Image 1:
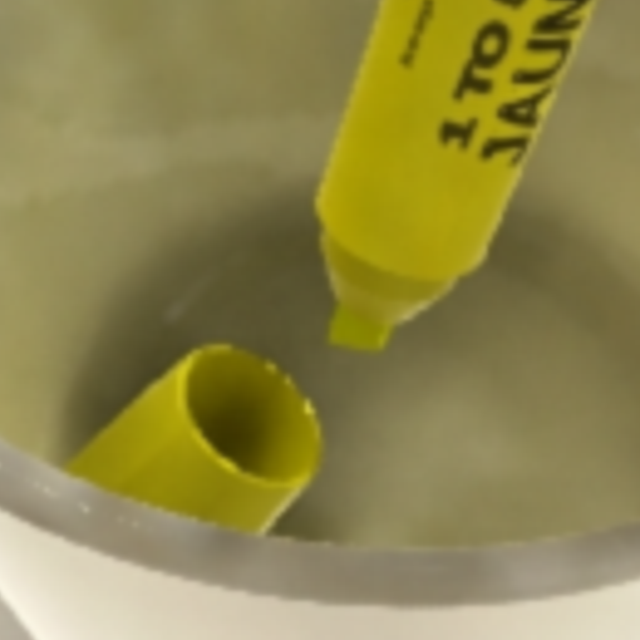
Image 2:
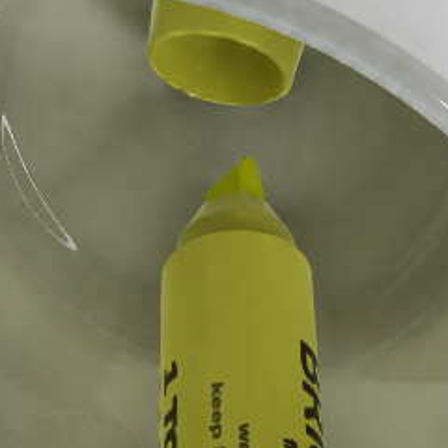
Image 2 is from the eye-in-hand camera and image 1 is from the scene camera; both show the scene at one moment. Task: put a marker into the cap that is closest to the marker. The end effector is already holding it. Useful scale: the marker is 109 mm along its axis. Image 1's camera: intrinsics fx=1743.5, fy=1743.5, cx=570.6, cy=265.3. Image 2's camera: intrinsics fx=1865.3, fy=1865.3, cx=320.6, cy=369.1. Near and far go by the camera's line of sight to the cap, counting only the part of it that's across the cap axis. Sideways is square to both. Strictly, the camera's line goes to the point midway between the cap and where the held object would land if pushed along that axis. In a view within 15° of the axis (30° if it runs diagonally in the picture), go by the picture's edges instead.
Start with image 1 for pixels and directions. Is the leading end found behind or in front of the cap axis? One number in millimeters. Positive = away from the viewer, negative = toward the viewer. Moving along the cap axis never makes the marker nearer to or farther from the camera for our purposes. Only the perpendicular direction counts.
8.4
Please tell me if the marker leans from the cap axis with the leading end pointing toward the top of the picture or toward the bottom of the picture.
Down
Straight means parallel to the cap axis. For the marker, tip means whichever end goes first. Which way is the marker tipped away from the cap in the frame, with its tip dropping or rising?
dropping
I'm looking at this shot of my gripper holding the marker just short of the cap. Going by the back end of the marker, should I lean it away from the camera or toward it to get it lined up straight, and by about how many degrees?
Away from the camera, 6°
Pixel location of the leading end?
(347, 349)
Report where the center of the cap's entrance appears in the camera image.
(252, 415)
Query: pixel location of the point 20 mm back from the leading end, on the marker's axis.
(410, 184)
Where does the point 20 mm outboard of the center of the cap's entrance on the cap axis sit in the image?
(382, 286)
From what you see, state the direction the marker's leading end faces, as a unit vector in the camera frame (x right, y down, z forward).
[-0.35, 0.76, 0.55]
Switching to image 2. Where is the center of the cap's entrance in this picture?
(218, 69)
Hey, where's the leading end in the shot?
(237, 164)
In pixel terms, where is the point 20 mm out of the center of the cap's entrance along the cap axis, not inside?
(181, 236)
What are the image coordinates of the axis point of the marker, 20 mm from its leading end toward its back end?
(241, 306)
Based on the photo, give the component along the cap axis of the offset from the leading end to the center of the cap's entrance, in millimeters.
6.9
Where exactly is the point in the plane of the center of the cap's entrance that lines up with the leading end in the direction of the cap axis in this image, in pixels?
(249, 109)
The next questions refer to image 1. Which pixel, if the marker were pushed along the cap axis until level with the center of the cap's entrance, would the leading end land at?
(305, 390)
